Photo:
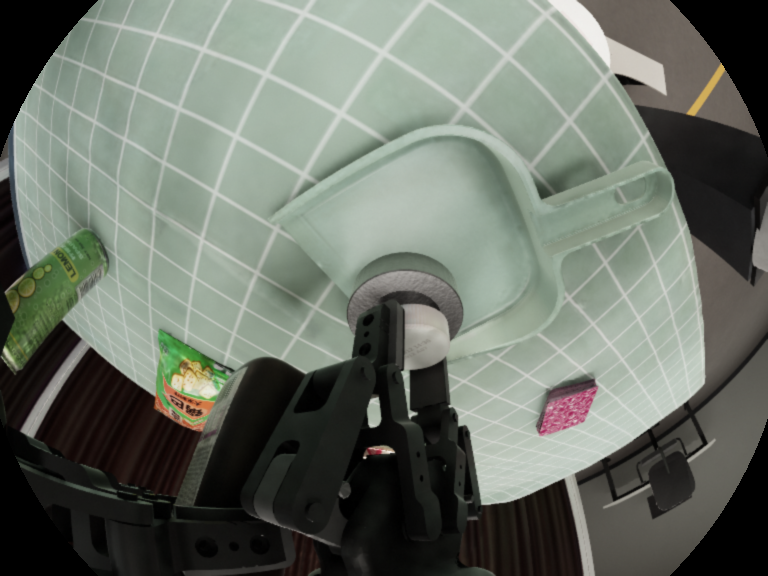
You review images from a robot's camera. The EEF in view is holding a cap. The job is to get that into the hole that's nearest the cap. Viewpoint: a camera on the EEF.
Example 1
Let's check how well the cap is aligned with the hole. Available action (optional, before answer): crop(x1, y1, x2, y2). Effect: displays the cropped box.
crop(300, 210, 470, 380)
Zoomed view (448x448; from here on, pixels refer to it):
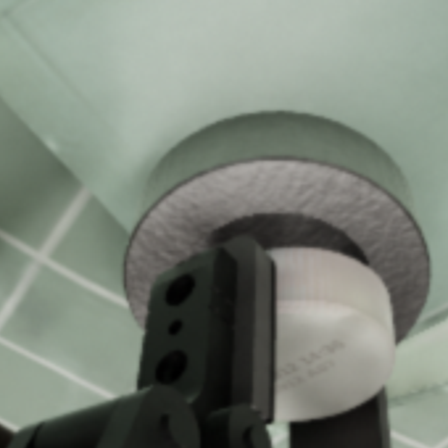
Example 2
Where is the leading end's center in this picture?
[293, 311]
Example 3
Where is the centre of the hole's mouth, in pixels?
[277, 290]
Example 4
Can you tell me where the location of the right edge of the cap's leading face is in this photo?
[389, 309]
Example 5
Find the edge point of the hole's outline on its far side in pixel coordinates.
[278, 356]
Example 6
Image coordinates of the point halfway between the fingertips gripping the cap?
[282, 343]
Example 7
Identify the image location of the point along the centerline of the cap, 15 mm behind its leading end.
[295, 370]
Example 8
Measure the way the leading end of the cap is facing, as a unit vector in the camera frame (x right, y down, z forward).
[0.04, -0.69, 0.72]
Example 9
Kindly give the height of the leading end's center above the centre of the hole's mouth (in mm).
7 mm
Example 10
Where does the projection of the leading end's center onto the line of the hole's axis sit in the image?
[277, 313]
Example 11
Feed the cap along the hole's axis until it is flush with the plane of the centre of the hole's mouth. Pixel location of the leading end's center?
[292, 289]
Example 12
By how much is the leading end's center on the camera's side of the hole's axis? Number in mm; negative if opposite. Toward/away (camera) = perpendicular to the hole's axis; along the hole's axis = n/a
0
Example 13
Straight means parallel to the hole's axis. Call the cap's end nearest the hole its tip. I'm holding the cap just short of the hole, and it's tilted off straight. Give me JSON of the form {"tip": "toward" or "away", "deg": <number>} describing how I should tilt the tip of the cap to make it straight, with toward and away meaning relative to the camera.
{"tip": "away", "deg": 8}
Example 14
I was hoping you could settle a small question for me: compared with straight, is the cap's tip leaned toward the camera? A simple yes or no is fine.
Yes
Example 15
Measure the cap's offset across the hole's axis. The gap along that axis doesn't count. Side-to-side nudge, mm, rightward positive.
-4 mm
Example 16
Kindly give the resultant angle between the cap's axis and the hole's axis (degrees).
8 degrees
